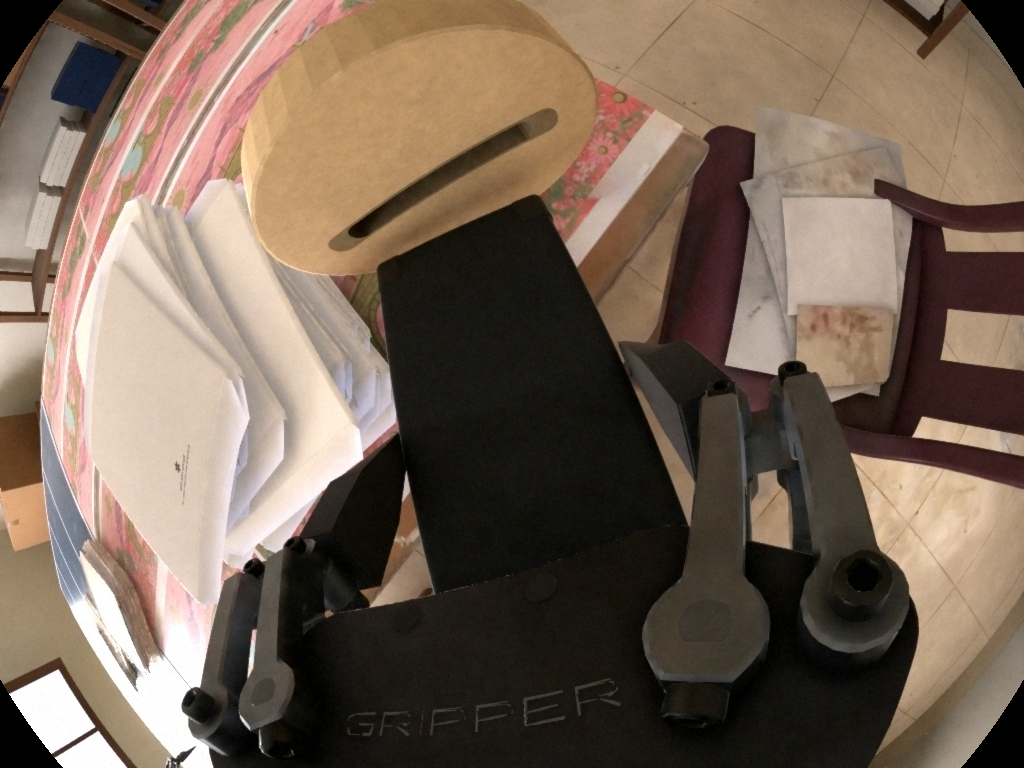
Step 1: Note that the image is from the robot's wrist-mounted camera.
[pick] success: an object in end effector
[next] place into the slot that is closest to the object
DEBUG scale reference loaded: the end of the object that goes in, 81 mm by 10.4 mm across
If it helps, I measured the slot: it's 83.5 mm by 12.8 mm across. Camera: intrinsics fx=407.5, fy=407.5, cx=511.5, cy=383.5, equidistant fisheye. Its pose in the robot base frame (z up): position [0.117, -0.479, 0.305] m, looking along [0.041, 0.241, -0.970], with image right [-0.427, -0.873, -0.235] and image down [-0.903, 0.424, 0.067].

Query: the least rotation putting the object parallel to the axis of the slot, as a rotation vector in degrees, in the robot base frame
[0, -25, 1]

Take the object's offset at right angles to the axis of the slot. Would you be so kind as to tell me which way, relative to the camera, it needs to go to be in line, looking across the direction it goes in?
Toward the camera

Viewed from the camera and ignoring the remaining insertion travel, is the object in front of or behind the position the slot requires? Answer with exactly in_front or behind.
behind

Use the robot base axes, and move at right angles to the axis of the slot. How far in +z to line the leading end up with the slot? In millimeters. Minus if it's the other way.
30.0

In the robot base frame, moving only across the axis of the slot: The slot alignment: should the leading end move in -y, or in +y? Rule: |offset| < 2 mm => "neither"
-y

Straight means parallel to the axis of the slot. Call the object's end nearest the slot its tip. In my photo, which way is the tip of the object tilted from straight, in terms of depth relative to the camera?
Away from the camera

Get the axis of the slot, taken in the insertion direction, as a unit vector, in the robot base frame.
[1.00, 0.00, 0.00]

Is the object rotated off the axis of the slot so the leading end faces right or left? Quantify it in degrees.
right, 6 degrees

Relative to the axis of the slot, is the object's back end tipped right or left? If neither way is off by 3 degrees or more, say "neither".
left

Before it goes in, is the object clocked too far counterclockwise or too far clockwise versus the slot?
clockwise

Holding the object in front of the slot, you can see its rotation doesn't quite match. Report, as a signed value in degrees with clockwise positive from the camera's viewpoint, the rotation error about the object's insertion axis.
+6 degrees

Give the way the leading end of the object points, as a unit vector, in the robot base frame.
[0.91, -0.02, -0.41]

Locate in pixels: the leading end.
[455, 231]

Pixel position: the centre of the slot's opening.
[436, 179]

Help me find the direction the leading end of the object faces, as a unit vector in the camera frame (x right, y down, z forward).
[-0.27, -0.86, 0.43]

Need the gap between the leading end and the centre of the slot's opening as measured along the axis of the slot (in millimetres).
9.4 mm

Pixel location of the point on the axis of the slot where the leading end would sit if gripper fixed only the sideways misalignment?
[446, 198]

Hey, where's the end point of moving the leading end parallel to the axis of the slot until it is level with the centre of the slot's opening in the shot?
[447, 214]

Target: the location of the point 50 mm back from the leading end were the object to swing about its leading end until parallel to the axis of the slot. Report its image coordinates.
[503, 330]
